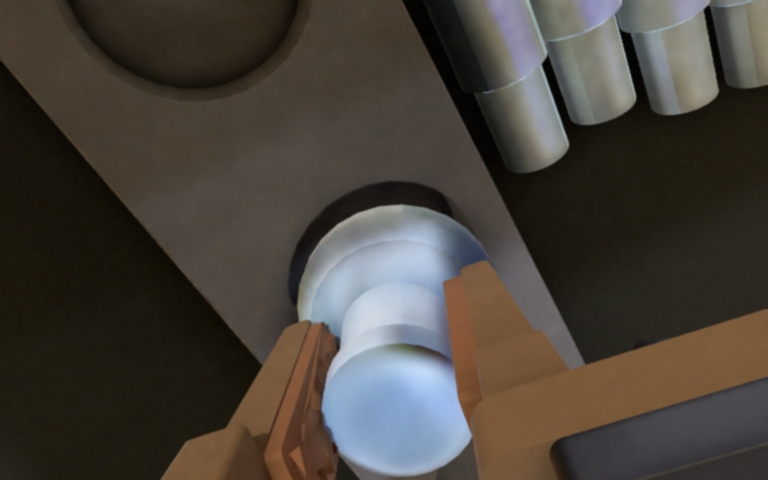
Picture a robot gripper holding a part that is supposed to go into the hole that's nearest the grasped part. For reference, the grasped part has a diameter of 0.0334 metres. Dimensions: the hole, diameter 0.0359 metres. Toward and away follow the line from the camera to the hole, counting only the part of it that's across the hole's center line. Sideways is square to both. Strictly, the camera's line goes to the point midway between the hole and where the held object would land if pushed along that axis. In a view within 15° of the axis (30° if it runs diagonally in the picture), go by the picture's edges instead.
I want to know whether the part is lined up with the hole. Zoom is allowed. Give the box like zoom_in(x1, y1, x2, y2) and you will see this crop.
zoom_in(240, 60, 630, 450)
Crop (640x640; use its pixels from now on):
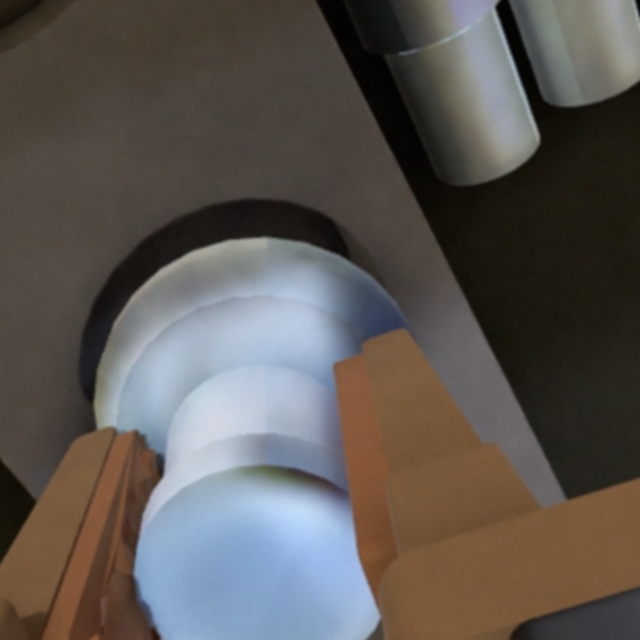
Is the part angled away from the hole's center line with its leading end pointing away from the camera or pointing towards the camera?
away
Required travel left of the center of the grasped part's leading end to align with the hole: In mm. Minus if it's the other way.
-0.5
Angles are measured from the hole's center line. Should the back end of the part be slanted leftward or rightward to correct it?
It should be slanted rightward.
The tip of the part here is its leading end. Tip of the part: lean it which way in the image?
Left
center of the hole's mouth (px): (241, 354)
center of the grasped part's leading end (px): (261, 392)
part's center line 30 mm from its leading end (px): (262, 556)
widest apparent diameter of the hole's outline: 327 px
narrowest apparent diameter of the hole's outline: 279 px
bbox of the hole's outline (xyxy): [79, 198, 391, 494]
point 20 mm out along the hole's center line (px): (303, 444)
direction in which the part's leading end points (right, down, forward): [0.02, -0.34, 0.94]
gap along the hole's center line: 8.3 mm
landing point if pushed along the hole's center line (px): (237, 358)
